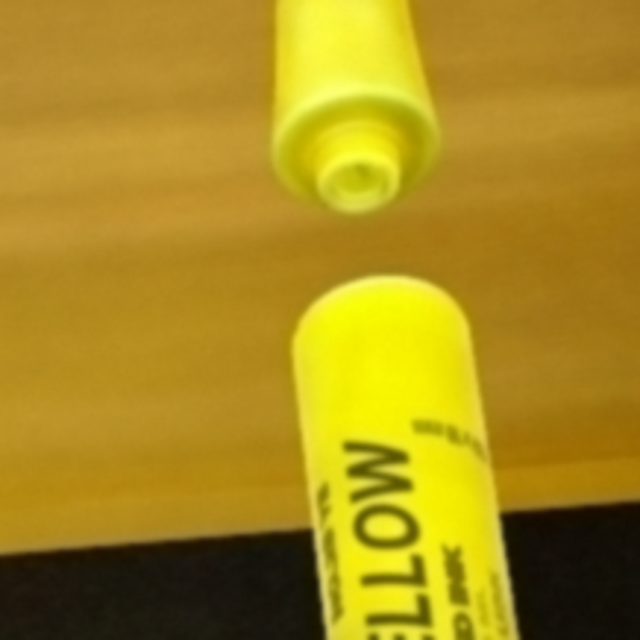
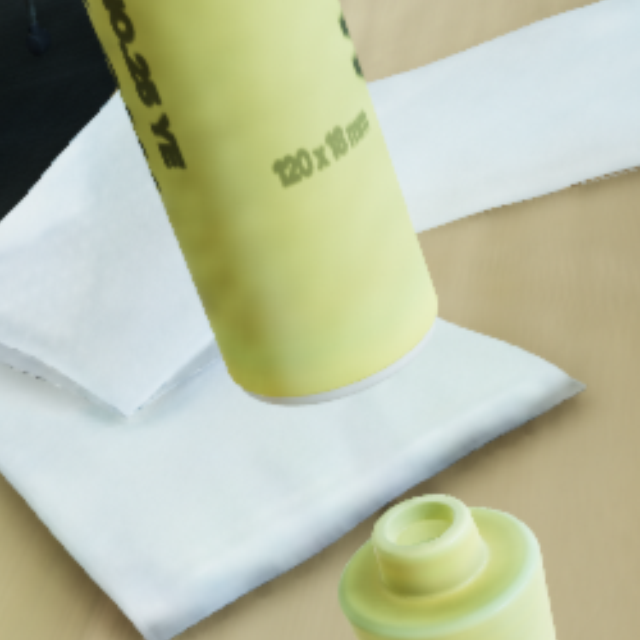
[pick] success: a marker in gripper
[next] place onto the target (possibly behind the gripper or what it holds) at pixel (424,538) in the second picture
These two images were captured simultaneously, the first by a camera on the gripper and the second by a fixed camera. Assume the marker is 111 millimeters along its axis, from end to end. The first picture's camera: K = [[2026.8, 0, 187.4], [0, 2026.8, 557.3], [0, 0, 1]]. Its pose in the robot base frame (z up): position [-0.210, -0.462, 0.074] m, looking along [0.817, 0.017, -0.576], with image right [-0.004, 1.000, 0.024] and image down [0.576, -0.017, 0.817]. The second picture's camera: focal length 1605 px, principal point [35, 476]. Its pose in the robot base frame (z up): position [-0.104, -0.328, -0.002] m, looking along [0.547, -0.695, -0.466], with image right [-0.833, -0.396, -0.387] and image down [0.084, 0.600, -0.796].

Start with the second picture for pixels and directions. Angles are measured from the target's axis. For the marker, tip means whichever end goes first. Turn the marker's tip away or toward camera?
toward

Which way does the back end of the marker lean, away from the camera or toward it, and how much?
Toward the camera, 1.8 degrees.

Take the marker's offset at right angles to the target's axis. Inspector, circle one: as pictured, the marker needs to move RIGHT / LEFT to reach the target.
Right

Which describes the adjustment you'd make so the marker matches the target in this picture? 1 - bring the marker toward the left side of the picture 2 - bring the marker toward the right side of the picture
2
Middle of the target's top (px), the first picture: [358, 175]
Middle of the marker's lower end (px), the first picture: [378, 332]
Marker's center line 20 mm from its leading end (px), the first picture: [400, 484]
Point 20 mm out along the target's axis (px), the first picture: [372, 311]
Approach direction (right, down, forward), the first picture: [-0.02, -0.82, 0.58]
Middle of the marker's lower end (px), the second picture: [335, 347]
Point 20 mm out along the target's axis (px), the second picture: [359, 354]
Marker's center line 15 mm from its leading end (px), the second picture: [279, 193]
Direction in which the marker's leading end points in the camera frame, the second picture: [0.39, 0.78, 0.49]
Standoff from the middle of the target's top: 21.5 mm
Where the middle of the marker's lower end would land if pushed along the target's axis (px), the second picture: [406, 544]
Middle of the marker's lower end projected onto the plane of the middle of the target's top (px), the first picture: [363, 185]
